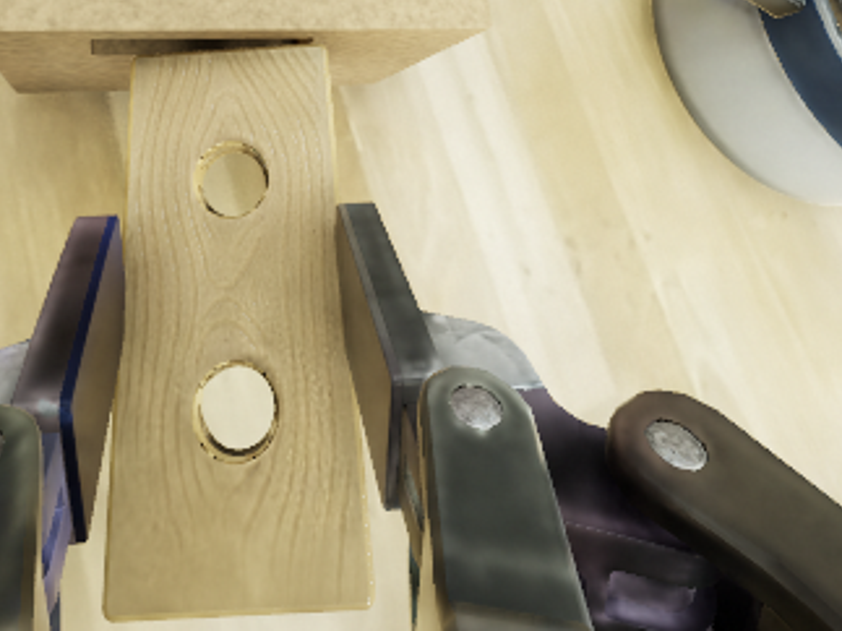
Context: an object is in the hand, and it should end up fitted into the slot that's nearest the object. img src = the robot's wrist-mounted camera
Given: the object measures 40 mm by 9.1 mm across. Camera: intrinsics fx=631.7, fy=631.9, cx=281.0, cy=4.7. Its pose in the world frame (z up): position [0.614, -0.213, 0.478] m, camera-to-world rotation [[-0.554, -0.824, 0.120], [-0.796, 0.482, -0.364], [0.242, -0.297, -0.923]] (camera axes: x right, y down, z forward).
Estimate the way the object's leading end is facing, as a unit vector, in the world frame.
[0.82, -0.55, -0.14]

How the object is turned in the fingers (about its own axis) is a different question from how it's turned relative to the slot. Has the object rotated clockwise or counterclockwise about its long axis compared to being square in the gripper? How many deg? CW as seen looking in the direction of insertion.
Counterclockwise, 6°

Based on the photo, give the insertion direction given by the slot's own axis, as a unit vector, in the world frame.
[0.86, -0.51, 0.00]

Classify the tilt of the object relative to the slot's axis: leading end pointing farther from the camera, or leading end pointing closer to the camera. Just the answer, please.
Farther

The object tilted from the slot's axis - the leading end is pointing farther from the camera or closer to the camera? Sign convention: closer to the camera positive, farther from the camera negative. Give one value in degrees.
-9

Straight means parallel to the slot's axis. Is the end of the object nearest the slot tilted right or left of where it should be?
right

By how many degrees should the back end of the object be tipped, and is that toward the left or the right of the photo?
2°, toward the right.

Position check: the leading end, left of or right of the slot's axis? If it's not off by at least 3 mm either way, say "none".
Right

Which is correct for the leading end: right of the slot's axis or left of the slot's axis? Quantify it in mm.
Right, 6 mm

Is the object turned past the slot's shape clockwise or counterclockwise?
counterclockwise

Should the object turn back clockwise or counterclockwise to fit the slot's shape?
clockwise

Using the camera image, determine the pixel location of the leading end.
(230, 55)

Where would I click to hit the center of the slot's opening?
(203, 46)

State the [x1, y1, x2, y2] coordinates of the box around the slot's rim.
[89, 37, 316, 55]

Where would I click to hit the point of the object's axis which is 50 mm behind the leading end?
(236, 321)

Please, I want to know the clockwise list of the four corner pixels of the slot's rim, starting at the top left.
(89, 38), (316, 37), (298, 53), (91, 55)

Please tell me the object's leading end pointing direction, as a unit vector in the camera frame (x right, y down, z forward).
[-0.05, -0.90, 0.43]

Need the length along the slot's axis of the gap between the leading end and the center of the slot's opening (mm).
2 mm

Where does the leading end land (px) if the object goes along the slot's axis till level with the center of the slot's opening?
(230, 45)
